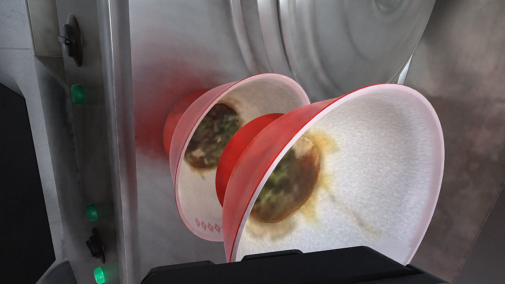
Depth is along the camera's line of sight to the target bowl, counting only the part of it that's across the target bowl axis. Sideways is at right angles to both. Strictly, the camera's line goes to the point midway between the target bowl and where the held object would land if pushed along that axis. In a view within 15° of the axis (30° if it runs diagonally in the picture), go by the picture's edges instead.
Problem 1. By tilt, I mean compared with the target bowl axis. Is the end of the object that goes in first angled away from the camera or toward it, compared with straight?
away
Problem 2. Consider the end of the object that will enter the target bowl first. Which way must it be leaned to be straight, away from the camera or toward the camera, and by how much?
Toward the camera, 12°
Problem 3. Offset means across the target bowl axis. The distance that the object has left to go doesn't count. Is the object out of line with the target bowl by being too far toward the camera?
Yes
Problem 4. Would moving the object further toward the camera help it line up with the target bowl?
No
